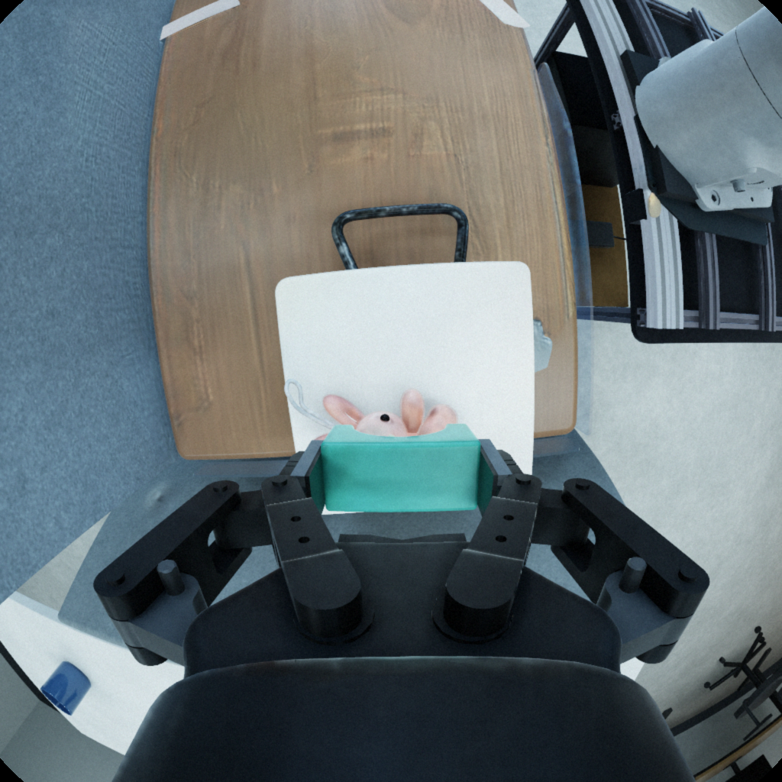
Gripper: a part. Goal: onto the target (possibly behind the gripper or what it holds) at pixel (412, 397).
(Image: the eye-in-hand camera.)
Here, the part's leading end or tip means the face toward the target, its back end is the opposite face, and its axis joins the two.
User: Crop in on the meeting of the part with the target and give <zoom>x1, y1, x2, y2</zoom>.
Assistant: <zoom>120, 250, 600, 730</zoom>
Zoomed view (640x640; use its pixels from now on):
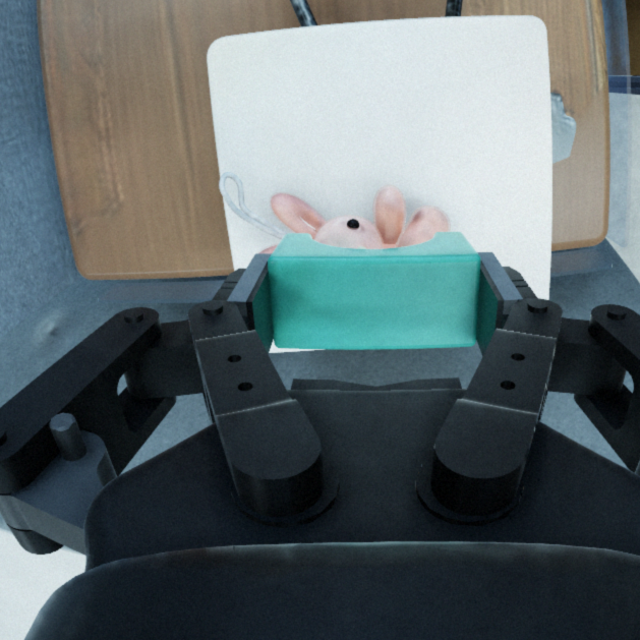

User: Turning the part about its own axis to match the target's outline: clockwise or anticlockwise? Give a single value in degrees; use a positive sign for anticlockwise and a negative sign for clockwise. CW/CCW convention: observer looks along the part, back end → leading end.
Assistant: 4

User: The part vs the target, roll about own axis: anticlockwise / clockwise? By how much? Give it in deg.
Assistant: Clockwise, 4°

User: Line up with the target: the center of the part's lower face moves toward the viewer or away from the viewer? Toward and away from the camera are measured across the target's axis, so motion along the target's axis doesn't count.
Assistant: Toward

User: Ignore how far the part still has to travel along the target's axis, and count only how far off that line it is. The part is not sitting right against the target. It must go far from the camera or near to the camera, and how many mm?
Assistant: Near to the camera, by 13.8 mm.

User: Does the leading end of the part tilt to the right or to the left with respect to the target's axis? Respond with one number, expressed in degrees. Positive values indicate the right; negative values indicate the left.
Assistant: 0

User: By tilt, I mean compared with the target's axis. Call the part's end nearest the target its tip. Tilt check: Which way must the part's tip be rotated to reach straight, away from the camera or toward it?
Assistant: The tip must be rotated 3° toward the camera.
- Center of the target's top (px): [389, 196]
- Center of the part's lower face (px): [373, 273]
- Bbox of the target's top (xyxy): [204, 13, 547, 354]
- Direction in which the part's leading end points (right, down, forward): [0.01, -0.15, 0.99]

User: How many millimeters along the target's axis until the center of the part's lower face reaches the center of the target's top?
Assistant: Can't tell exactly when looking along the axis: probably 41 to 63 mm. A side view would settle it.
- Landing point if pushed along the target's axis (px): [372, 228]
